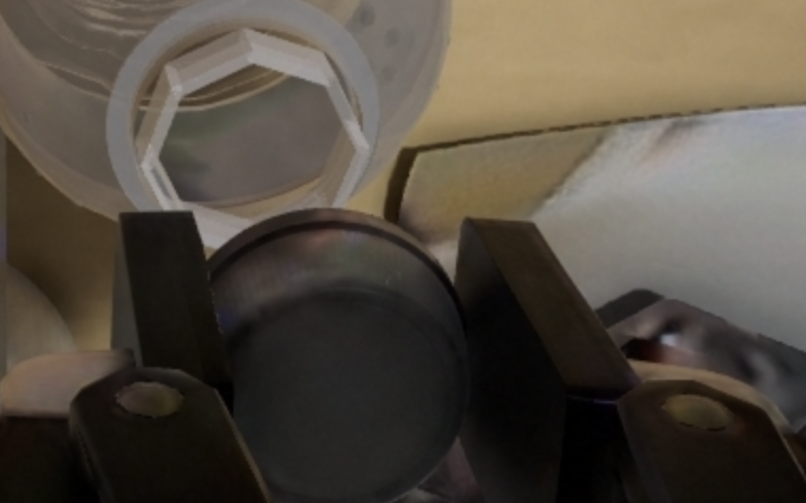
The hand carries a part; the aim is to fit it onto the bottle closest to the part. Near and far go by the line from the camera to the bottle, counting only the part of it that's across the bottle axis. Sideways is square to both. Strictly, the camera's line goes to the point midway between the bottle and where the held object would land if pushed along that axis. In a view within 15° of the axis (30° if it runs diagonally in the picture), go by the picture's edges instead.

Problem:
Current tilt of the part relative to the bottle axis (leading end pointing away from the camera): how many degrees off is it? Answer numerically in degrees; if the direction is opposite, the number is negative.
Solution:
2.6
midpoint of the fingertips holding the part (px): (314, 304)
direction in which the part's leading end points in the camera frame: [-0.01, -0.31, 0.95]
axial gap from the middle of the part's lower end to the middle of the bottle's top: 17.2 mm
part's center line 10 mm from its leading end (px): (334, 394)
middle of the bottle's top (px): (255, 158)
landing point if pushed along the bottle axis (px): (289, 264)
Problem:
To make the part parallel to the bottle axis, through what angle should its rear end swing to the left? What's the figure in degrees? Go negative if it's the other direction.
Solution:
-0.4
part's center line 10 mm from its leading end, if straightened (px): (336, 398)
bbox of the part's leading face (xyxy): [173, 208, 463, 473]
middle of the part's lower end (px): (317, 344)
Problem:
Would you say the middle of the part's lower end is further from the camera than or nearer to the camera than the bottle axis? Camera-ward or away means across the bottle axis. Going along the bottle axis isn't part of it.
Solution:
further
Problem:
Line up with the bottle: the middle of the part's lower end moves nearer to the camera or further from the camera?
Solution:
nearer
